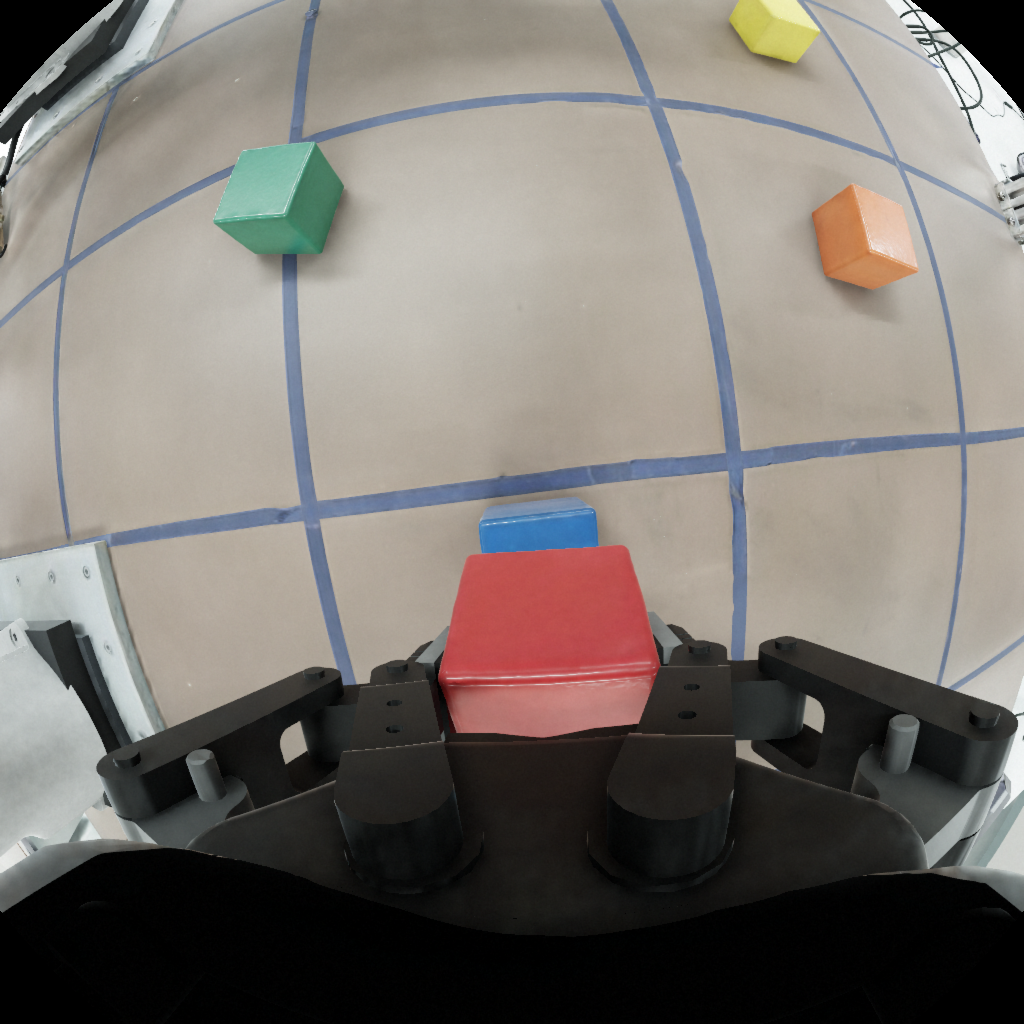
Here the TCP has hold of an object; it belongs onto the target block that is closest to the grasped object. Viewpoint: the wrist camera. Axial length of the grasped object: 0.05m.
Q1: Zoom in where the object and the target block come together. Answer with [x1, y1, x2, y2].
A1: [350, 460, 700, 810]
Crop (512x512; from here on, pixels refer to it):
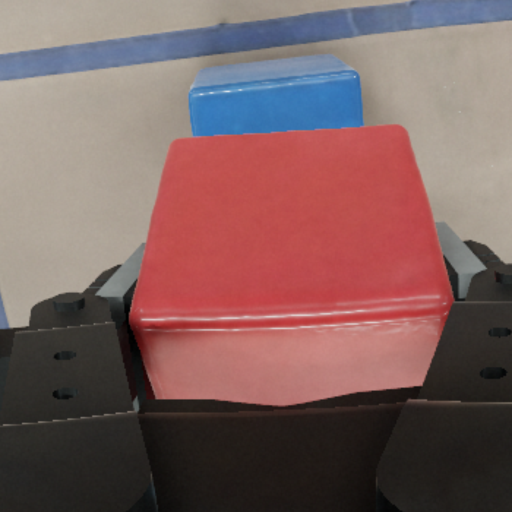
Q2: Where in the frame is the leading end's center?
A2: (293, 216)
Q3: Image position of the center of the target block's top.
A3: (282, 167)
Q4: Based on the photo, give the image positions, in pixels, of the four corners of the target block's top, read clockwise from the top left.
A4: (186, 92), (359, 72), (372, 235), (208, 255)
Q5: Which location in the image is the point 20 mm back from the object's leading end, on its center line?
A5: (295, 281)
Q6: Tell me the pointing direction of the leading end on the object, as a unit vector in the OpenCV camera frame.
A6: [0.05, -0.49, 0.87]
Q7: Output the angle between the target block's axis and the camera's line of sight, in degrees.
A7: 16
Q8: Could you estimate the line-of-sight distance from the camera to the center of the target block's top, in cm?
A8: 18.7 cm
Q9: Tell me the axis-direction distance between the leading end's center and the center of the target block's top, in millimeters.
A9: 41.4
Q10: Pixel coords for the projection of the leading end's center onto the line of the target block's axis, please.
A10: (294, 216)
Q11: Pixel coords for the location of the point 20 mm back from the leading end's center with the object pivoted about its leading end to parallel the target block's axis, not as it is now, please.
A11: (302, 250)
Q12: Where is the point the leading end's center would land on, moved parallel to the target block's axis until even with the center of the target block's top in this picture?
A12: (281, 166)
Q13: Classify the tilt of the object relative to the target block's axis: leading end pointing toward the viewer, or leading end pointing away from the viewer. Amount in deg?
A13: 20 deg toward
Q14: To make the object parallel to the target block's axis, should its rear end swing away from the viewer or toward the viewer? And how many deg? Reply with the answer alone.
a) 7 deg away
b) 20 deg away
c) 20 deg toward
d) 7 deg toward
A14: c
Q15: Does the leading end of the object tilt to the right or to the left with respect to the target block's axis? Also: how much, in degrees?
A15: 8 deg right
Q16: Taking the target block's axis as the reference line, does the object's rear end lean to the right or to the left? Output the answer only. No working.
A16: Left
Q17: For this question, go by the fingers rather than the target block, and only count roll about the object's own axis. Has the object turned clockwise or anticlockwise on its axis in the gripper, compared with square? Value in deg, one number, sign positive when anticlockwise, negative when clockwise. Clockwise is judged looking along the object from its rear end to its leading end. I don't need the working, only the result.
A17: -1
